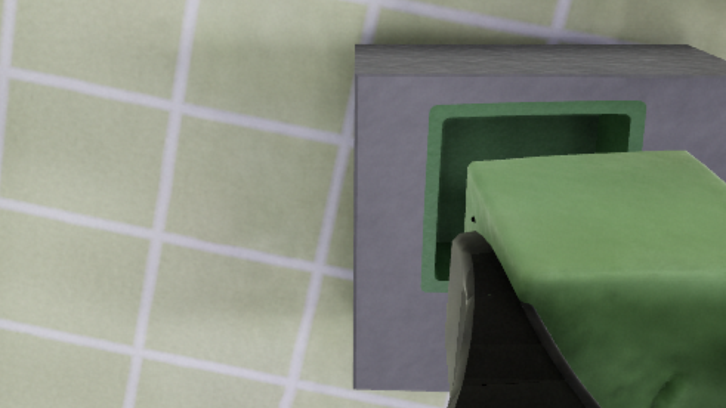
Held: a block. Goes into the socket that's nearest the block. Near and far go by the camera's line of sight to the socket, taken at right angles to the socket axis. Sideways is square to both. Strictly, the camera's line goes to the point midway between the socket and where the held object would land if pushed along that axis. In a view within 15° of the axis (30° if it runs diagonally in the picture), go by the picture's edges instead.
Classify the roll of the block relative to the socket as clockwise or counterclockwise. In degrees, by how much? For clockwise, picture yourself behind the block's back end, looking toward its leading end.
Counterclockwise, 1°
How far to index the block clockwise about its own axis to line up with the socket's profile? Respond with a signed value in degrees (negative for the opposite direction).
1
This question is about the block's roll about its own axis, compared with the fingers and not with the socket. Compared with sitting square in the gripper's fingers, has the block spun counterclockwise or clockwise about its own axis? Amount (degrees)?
0°
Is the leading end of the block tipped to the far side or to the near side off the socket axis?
Near side
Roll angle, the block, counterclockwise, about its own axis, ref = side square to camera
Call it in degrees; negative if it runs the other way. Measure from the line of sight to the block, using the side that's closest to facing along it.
-34
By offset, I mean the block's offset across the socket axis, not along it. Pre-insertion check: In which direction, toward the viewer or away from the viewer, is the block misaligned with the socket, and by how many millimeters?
Toward the viewer, 8.6 mm
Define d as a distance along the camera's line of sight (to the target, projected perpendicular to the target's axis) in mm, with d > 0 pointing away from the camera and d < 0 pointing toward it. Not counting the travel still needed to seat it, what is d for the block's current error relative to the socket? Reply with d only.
-8.6
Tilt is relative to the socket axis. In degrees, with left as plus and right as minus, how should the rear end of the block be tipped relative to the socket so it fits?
+2°
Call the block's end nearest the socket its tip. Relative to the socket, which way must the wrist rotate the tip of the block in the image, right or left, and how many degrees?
Right, 2 degrees
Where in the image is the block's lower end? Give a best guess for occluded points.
[569, 252]
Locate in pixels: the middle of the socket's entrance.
[529, 200]
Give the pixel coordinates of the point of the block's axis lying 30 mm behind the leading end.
[647, 366]
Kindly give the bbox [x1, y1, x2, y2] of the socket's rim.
[434, 112, 631, 283]
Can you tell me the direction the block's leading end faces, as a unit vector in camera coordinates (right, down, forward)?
[0.00, -0.29, 0.96]
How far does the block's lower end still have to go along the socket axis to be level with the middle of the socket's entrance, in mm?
43.1 mm
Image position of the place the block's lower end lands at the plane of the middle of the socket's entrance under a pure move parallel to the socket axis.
[516, 165]
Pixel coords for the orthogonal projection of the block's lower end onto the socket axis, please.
[586, 297]
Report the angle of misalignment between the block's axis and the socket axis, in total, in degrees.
4°
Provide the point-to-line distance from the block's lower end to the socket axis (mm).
8.8 mm
